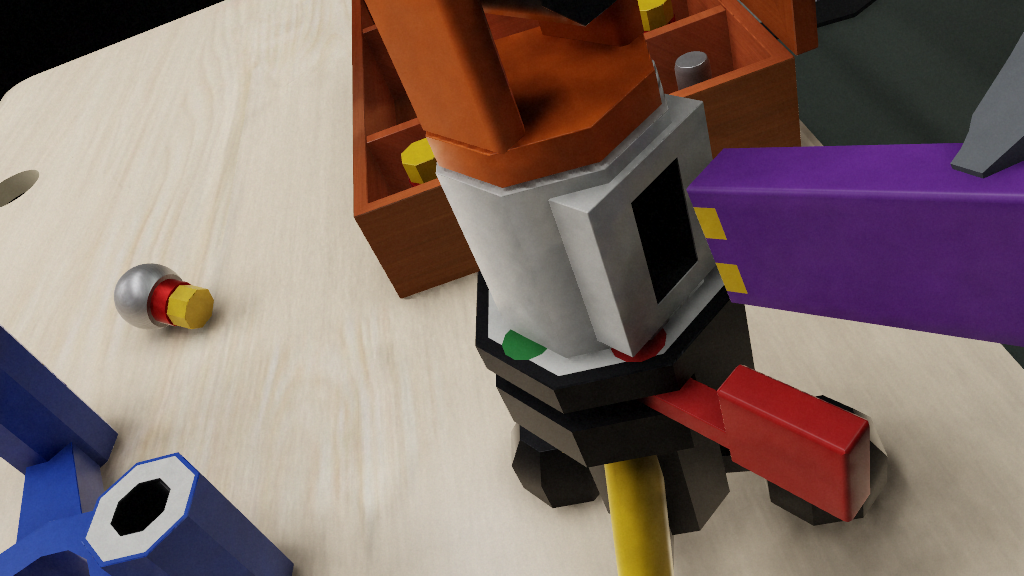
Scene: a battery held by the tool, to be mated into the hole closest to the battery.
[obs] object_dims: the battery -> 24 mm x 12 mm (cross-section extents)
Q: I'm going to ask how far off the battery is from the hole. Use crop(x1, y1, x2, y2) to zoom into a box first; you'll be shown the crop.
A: crop(474, 0, 1024, 550)
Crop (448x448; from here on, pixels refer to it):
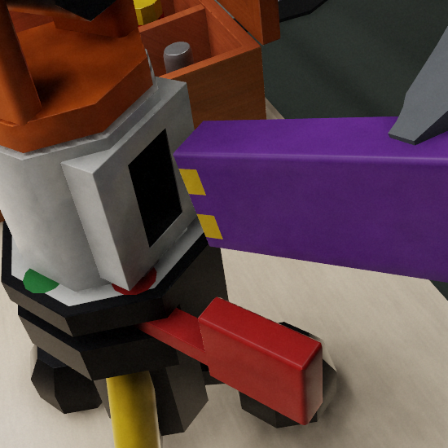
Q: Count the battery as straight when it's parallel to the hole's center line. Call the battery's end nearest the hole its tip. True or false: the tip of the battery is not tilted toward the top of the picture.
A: True
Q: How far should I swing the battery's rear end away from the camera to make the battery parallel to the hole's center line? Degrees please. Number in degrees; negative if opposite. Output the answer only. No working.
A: 8
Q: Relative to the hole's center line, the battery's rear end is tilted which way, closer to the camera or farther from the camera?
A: Closer
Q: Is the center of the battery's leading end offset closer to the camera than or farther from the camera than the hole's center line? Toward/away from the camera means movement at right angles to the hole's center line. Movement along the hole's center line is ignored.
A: Closer
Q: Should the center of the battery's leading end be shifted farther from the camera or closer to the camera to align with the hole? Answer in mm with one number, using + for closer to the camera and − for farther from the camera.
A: -4.5
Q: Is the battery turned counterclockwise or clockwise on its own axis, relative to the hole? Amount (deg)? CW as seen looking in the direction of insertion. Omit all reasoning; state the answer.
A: 2 degrees clockwise
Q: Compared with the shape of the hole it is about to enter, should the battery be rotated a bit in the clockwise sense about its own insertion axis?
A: No
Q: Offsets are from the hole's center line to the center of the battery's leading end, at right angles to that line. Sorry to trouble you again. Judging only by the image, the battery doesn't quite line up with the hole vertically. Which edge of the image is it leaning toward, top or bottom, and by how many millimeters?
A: Top, 4.2 mm
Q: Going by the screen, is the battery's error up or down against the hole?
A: The error is up on the screen.
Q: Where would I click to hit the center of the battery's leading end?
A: (204, 185)
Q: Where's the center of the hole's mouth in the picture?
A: (157, 191)
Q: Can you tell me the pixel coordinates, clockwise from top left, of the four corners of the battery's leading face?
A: (201, 118), (236, 213), (207, 249), (168, 153)
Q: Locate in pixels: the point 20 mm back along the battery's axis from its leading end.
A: (299, 191)
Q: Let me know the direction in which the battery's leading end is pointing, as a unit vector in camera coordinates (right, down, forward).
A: [-0.63, -0.12, 0.76]
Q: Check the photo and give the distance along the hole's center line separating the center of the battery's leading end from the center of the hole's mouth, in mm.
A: 12.8
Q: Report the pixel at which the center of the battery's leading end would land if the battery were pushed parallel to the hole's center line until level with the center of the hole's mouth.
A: (153, 169)
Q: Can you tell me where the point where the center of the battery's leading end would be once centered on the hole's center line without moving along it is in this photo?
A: (207, 207)
